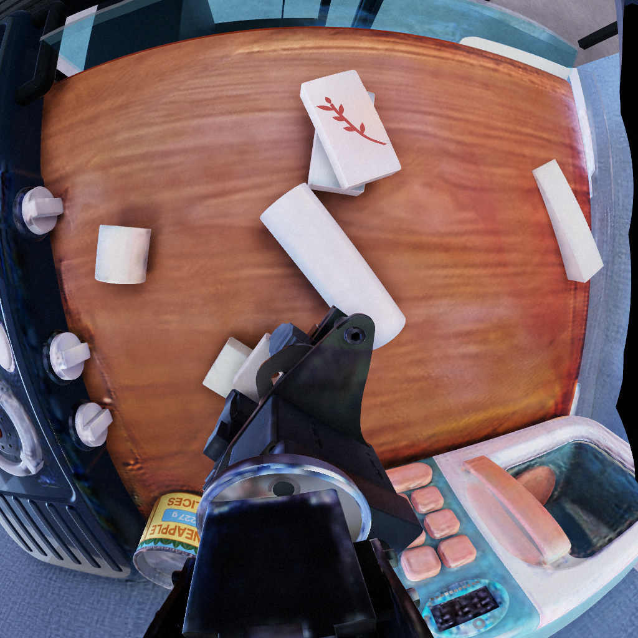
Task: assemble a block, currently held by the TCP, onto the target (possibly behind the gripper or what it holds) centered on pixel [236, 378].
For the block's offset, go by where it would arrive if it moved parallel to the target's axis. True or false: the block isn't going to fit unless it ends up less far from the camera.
False
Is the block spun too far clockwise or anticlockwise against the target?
clockwise
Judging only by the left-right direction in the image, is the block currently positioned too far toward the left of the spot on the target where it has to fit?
No
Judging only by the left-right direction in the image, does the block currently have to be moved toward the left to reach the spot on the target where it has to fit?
Yes
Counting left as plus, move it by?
18.4 mm
